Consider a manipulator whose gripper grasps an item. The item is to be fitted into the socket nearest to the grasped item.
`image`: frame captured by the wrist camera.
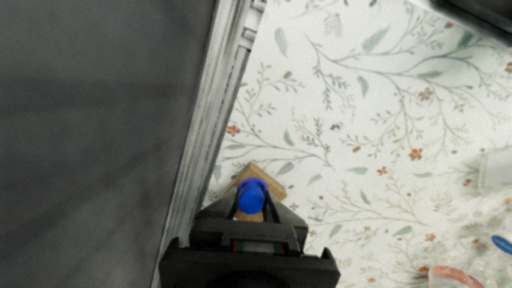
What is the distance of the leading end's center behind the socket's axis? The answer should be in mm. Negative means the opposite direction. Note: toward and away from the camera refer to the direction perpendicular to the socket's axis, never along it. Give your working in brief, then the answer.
Leading end at x=250, y=195, socket at x=253, y=190
Gap along the axis ≈ 11.5 mm
Pushed straight in, it lands at x=251, y=190
Its miss has a component of 0.3 px toward the viewer
Scale that way ≈ 0.66 px/mm
Offset = 0.3 / 0.66 = 0.5 mm
Final answer: -0.5
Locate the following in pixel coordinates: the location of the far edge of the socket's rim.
x=252, y=200
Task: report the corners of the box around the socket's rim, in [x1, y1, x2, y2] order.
[240, 179, 265, 200]
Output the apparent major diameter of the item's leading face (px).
24 px
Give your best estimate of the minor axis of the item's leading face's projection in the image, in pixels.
22 px
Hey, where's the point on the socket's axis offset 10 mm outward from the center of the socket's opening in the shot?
x=252, y=195
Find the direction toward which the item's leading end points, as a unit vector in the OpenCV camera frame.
[-0.02, -0.20, 0.98]
